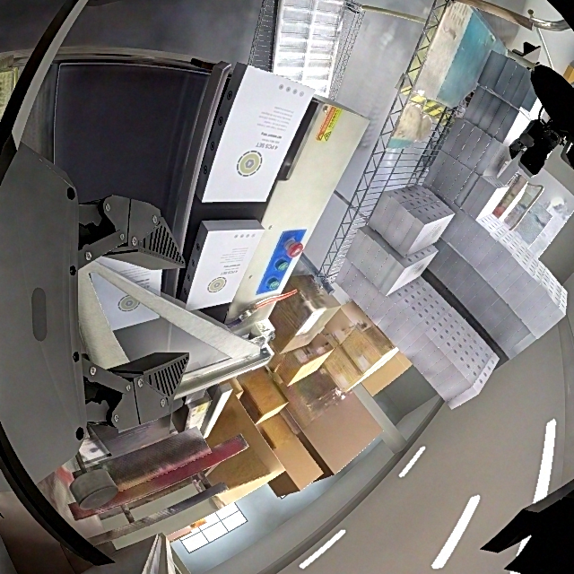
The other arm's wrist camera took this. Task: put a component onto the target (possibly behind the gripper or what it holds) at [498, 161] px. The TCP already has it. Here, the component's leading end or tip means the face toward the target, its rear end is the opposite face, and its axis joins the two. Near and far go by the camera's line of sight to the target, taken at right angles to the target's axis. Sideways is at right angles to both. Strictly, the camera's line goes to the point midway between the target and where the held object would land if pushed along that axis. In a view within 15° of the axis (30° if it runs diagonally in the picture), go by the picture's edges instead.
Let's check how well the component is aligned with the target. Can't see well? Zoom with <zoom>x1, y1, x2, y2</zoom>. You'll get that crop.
<zoom>450, 110, 550, 210</zoom>
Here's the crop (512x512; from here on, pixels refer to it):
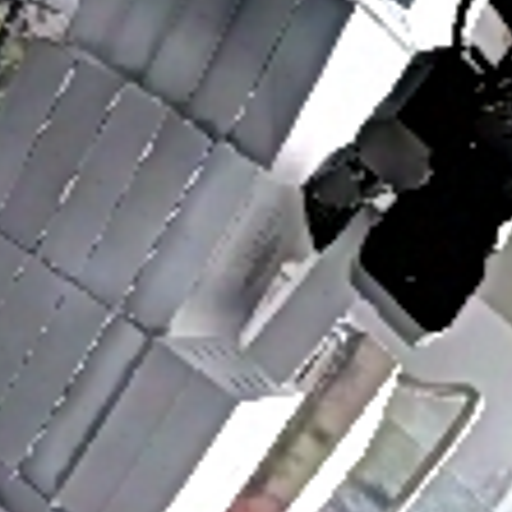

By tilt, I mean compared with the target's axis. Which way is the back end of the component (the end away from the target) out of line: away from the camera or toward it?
Away from the camera

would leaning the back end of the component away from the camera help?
no

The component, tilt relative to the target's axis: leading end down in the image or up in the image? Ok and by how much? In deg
Up, 6.7°

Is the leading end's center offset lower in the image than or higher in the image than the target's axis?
Higher

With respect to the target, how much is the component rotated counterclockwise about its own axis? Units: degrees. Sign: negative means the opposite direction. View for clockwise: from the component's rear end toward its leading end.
-7.4

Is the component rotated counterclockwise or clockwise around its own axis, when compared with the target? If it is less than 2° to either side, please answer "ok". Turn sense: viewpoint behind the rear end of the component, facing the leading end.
Clockwise
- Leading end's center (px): [300, 274]
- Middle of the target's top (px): [250, 261]
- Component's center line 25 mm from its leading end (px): [331, 304]
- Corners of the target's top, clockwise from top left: [261, 168], [324, 196], [239, 337], [160, 339]
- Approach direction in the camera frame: [-0.56, -0.71, 0.44]
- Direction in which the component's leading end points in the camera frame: [-0.66, -0.71, 0.23]
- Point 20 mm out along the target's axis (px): [276, 282]

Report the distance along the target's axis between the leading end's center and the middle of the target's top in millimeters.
Hard to tell at this size: roughly 5 to 102 mm. A closer look would help.
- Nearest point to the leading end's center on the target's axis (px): [287, 290]
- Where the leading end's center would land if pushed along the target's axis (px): [262, 245]
